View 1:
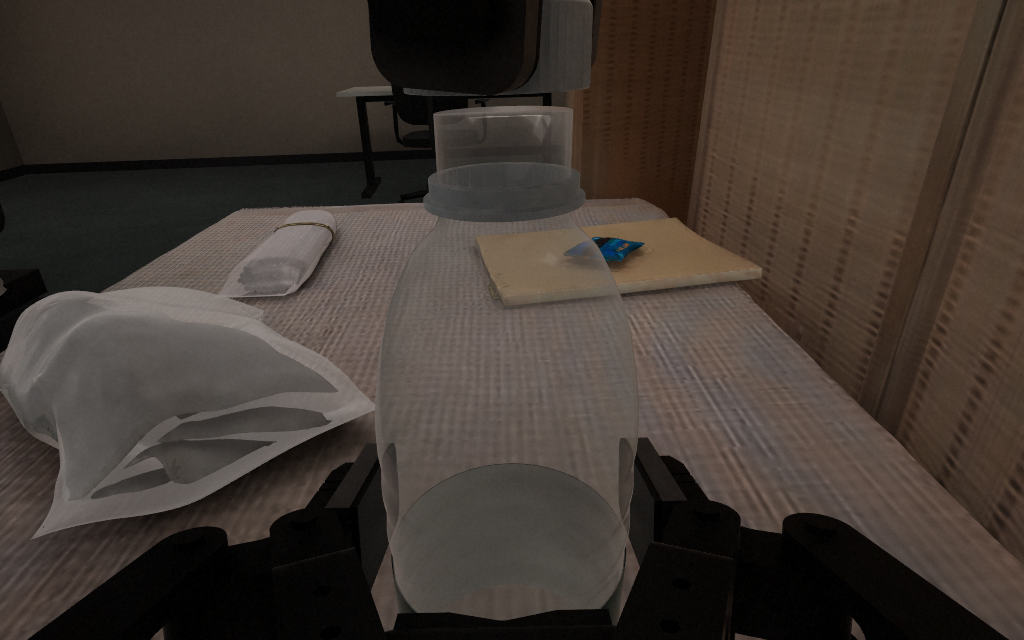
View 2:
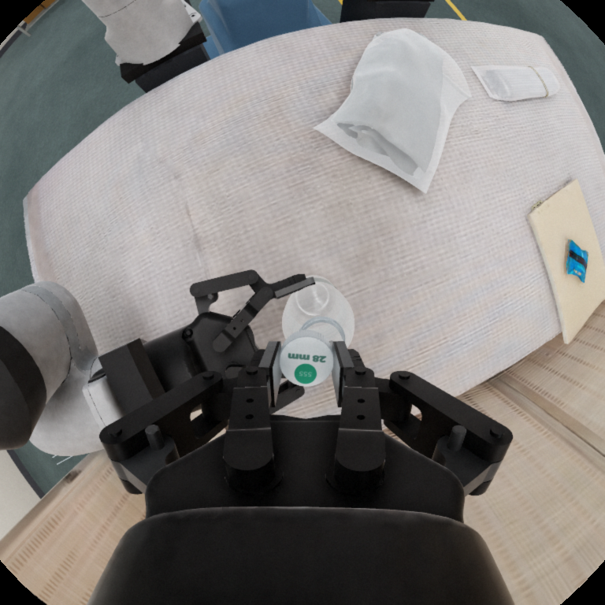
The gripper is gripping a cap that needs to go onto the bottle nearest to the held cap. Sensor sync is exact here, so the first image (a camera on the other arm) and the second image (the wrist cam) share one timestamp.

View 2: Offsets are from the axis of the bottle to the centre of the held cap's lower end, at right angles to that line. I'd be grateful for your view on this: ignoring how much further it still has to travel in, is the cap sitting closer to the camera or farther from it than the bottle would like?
farther
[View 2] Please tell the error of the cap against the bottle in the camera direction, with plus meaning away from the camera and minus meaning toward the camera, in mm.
+1.9 mm
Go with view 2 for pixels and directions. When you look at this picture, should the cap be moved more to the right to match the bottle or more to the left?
right
